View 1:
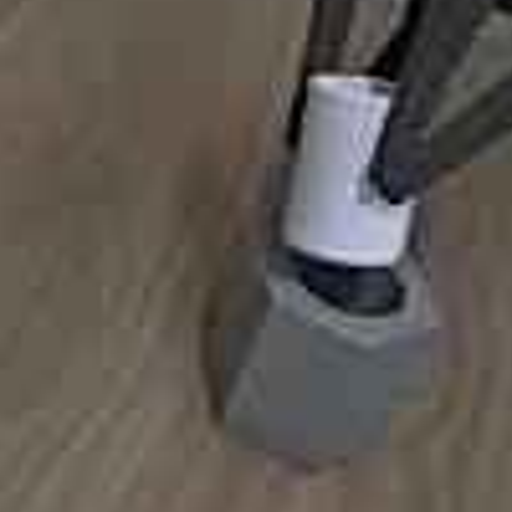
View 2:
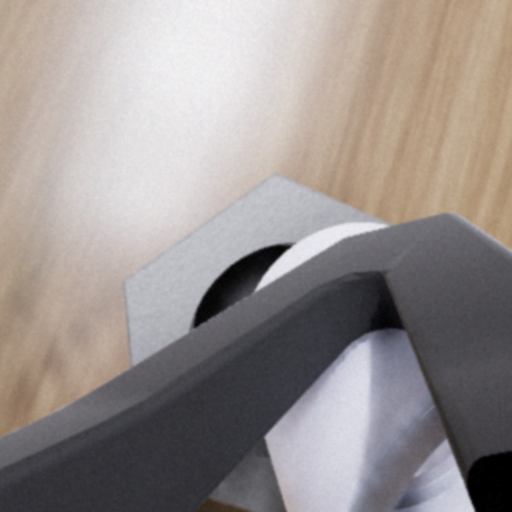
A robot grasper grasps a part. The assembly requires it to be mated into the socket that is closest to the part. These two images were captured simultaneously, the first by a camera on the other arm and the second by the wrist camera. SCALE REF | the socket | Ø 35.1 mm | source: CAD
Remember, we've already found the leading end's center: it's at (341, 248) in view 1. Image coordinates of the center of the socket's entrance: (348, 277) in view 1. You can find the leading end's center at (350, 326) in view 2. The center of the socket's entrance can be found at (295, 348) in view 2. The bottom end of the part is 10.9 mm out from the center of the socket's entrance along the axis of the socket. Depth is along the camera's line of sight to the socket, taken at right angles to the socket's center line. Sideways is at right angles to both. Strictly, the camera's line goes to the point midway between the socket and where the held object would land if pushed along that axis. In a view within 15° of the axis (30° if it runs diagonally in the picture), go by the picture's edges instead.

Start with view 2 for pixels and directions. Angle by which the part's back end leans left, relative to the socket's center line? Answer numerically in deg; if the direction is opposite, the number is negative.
-6
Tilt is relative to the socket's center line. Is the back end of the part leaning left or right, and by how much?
Right, 6°
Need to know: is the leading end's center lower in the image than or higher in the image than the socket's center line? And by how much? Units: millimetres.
5 mm higher
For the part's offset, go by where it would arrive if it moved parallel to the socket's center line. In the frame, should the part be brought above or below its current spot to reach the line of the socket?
Below
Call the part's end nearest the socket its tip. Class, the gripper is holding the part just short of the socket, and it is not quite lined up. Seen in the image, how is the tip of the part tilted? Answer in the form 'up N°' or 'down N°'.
up 16°
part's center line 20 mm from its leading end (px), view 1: (356, 172)
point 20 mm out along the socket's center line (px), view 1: (374, 214)
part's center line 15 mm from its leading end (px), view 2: (389, 375)
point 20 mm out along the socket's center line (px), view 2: (316, 373)
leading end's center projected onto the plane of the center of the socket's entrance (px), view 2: (335, 318)
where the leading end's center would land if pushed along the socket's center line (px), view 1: (327, 282)
